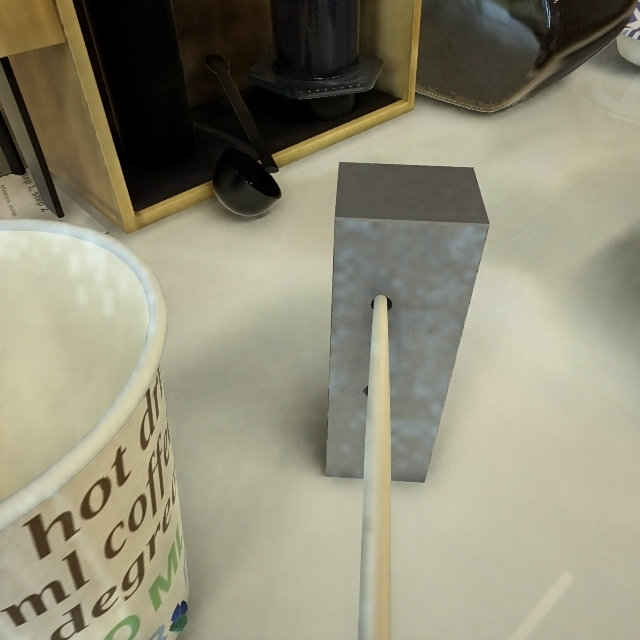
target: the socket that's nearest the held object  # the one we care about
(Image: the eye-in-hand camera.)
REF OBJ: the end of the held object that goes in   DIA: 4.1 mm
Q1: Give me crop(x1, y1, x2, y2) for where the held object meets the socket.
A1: crop(340, 260, 440, 360)
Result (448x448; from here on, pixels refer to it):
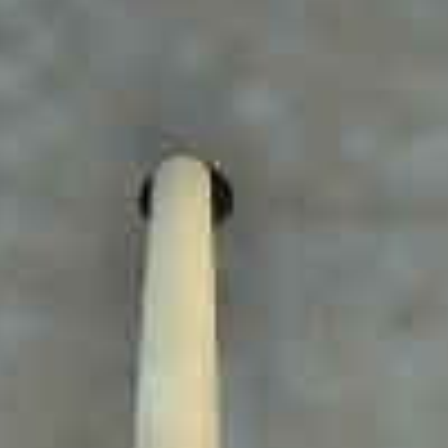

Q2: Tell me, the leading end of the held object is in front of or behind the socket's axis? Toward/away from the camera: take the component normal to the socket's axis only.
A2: In front

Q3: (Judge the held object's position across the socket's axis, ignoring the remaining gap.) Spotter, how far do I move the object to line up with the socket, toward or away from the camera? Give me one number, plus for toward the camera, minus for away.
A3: -2.1 mm

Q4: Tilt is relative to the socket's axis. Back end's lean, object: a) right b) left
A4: b

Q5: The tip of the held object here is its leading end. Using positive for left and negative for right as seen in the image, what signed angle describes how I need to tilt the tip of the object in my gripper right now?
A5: 2°
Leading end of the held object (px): [181, 175]
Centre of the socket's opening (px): [186, 199]
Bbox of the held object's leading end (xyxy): [152, 153, 210, 197]
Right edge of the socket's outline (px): [234, 198]
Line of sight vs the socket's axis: 41°
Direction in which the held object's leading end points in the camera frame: [0.09, -0.66, 0.75]
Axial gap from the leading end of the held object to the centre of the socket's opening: 0.2 mm
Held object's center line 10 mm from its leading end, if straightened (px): [184, 290]
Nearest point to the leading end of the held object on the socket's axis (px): [186, 201]
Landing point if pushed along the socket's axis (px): [181, 173]
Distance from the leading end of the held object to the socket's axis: 2.1 mm
